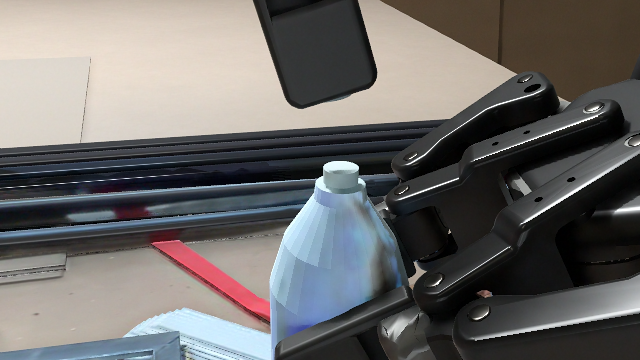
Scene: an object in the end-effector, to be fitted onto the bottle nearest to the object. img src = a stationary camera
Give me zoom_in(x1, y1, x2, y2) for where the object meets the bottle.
zoom_in(260, 50, 400, 190)
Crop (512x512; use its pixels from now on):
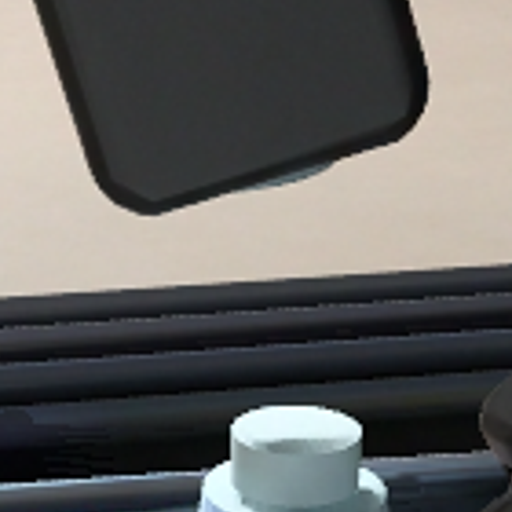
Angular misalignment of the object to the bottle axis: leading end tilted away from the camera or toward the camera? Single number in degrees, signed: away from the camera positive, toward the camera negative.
-1
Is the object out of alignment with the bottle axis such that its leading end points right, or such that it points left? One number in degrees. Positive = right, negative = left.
8
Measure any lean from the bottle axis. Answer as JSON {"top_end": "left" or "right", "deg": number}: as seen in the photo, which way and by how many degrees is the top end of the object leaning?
{"top_end": "left", "deg": 8}
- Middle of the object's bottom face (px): [239, 166]
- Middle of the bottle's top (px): [296, 429]
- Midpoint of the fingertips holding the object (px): [264, 135]
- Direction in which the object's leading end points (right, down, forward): [0.11, 0.92, 0.37]
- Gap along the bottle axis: 18.5 mm
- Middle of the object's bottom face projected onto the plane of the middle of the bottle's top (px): [233, 424]
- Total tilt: 8 degrees
